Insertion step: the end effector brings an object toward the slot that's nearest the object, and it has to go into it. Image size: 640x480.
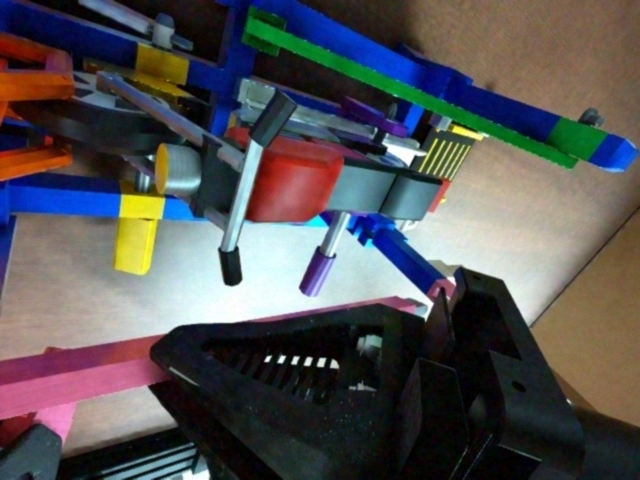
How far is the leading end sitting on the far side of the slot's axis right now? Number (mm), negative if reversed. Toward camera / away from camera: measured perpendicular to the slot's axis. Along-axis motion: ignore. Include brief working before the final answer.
Leading end at (421, 305), slot at (445, 302)
Gap along the axis ≈ 8.1 mm
Pushed straight in, it lands at (430, 304)
Its miss has a component of 15.7 px farther from the camera
Scale that way ≈ 1.53 px/mm
Offset = 15.7 / 1.53 = 10.3 mm
Answer: 10.3

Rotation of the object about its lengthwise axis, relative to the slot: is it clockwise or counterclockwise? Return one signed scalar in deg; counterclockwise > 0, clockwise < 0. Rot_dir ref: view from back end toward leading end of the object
23

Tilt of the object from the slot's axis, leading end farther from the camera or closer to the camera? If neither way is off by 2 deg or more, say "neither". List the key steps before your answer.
If it were straight, the object would be seen about 38° from end-on
It's seen about 41° from end-on
Its back end leans 41 - 38 = 3° farther from the camera, so its leading end points closer to the camera
Answer: closer

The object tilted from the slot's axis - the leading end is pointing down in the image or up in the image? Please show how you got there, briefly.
Leading end at (421, 305)
50 mm back along its center line: (351, 319)
If it were straight, that would be at (354, 315)
The difference has a component of 2.9 px down in the image
At about 2.18 px/mm, that's 2.9 / 2.18 = 1.3 mm
Its back end leans asin(1.3 / 50) = 1° that way, so its leading end points up in the image
Answer: up

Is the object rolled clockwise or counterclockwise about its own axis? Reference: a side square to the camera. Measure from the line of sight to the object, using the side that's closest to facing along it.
clockwise

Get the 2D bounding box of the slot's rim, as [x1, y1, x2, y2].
[432, 287, 460, 317]

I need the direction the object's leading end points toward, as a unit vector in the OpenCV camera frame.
[0.83, -0.02, 0.56]

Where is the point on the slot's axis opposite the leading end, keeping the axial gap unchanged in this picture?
(436, 303)
